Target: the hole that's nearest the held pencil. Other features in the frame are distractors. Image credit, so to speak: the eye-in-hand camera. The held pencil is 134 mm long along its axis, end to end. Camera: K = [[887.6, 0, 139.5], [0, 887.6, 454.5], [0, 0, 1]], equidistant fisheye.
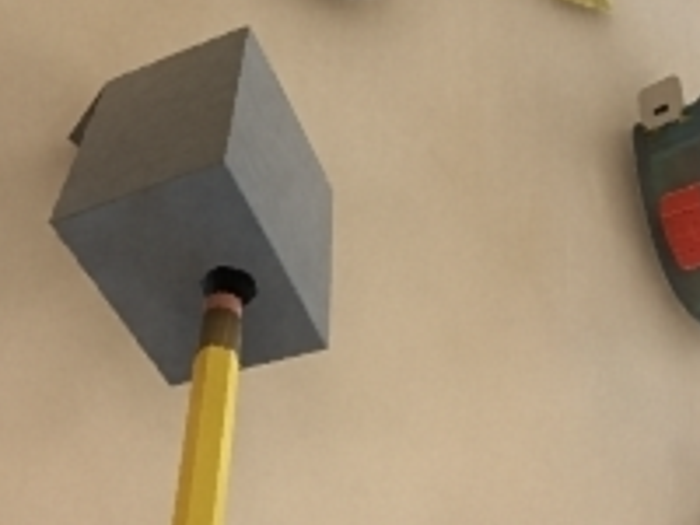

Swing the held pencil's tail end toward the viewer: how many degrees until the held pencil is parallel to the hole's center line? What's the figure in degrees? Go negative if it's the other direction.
1
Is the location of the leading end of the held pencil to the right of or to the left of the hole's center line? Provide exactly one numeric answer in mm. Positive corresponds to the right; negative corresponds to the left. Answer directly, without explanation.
-0.6
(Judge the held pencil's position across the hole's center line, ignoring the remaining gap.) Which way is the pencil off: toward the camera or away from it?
Away from the camera, 2.0 mm.
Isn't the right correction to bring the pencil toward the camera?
Yes
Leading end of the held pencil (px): (223, 304)
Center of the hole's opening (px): (229, 287)
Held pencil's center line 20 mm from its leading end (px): (214, 385)
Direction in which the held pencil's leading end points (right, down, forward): [0.14, -0.80, 0.58]
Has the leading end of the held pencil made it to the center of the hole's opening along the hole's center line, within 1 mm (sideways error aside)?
No
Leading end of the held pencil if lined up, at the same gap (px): (227, 297)
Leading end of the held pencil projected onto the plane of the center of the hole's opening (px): (224, 294)
